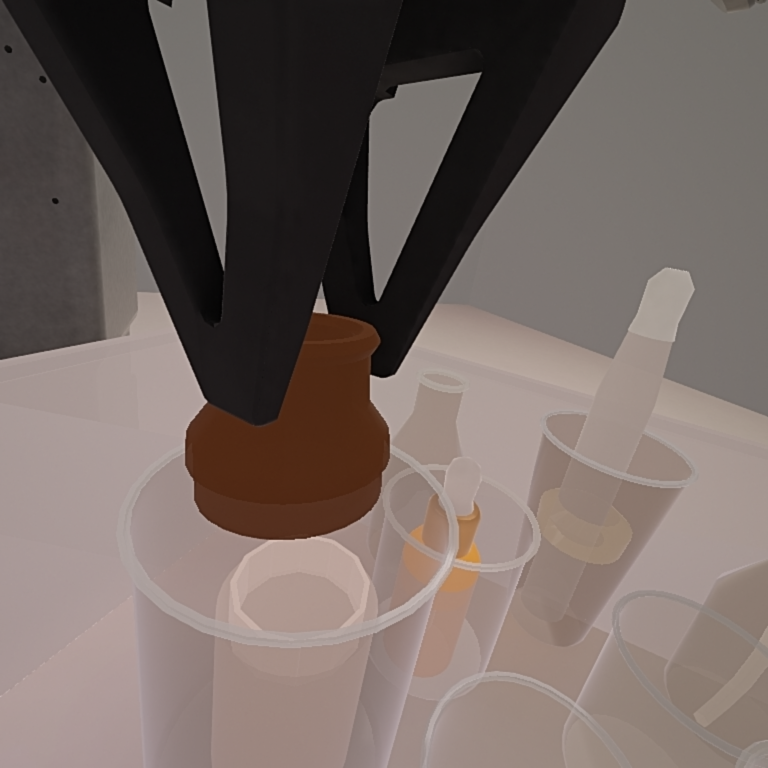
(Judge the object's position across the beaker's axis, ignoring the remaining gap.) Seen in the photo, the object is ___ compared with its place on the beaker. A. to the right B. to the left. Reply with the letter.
B

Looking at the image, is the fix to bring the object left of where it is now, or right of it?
The fix is to bring it right.

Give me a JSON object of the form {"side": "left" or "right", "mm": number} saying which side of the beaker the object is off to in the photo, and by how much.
{"side": "left", "mm": 2.7}

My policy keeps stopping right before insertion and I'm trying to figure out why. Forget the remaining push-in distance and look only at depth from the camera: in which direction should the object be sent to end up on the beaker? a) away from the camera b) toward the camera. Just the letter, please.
a

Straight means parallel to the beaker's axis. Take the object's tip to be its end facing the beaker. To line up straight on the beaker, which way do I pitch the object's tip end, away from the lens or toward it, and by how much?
Away from the lens, 4°

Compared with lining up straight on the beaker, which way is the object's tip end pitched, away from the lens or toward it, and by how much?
Toward the lens, 4°

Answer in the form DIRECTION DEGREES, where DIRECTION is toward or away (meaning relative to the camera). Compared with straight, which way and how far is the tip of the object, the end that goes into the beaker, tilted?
toward 4

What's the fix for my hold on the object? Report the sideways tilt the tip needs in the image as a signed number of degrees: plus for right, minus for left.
-5°

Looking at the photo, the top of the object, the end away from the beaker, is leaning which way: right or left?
left

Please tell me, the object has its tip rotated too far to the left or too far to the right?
Too far to the right.
